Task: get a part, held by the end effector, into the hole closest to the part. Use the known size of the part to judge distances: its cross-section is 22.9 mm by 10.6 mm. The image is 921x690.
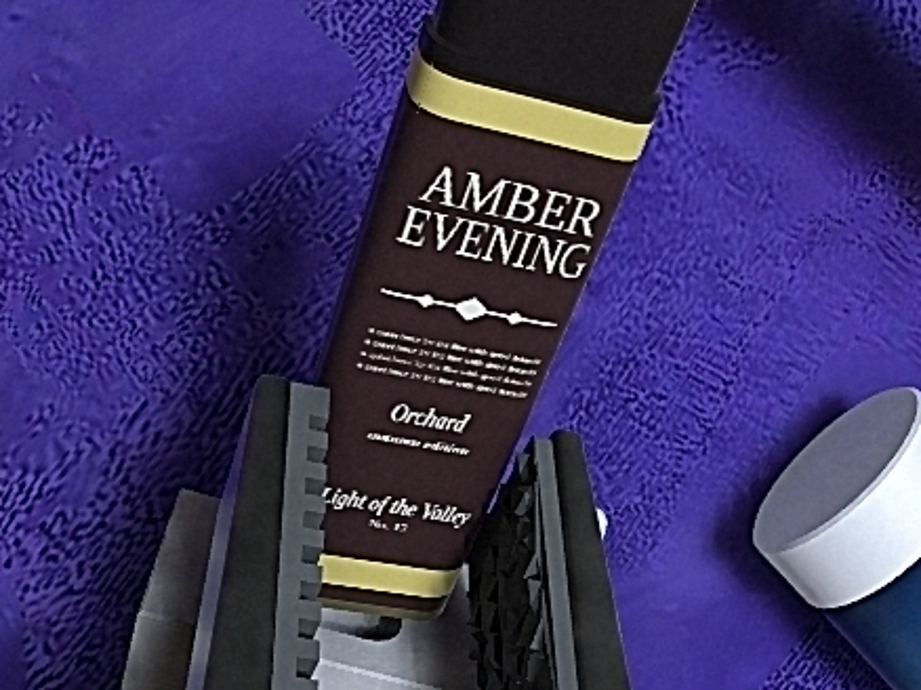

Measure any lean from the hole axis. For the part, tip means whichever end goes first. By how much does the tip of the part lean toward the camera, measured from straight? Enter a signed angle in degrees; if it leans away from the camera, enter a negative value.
-5°
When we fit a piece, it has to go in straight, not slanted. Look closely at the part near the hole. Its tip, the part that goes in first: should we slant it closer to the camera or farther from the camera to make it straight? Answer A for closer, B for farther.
A
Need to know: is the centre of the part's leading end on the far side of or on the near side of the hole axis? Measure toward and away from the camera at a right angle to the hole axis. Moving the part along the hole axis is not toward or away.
Far side
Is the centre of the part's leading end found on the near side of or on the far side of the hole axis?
Far side
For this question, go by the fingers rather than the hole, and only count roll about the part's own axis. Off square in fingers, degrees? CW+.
-2°
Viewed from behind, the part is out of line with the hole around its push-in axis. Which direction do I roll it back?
Clockwise
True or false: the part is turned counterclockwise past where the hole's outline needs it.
True
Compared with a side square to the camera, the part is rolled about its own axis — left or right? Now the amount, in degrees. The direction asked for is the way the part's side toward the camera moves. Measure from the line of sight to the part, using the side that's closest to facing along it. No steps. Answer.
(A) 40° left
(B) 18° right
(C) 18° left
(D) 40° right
B
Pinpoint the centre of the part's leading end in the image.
(350, 583)
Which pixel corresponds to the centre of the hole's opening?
(306, 591)
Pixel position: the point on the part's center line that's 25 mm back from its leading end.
(410, 423)
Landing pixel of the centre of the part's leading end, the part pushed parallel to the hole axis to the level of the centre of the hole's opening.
(345, 596)
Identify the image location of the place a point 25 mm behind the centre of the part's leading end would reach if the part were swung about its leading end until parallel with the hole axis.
(410, 411)
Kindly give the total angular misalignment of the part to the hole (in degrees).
5
